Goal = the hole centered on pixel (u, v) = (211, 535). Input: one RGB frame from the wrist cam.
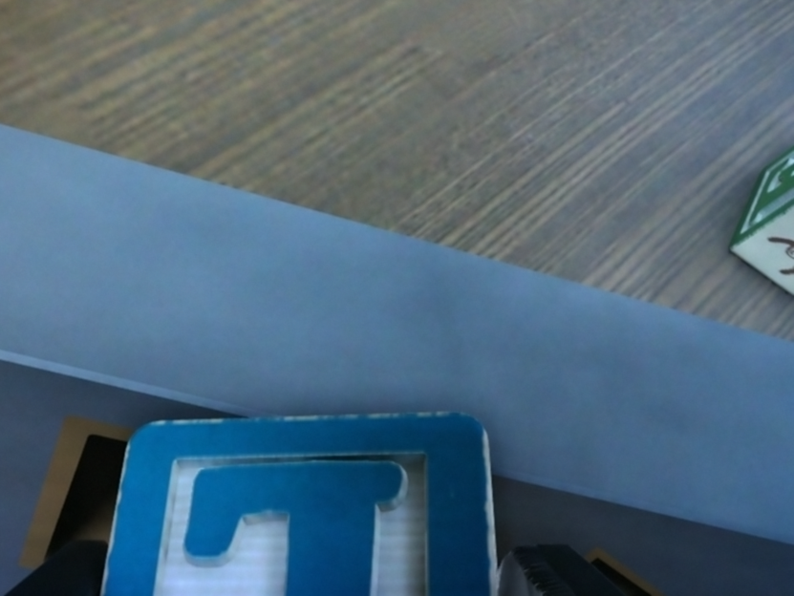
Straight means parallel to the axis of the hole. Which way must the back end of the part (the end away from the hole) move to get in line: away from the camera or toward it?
Toward it
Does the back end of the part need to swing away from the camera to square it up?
No
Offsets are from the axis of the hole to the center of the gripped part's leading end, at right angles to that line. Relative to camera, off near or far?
Near
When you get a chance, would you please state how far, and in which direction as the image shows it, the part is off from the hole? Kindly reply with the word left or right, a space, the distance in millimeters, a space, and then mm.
right 11.3 mm
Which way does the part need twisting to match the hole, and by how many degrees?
Clockwise, 27°
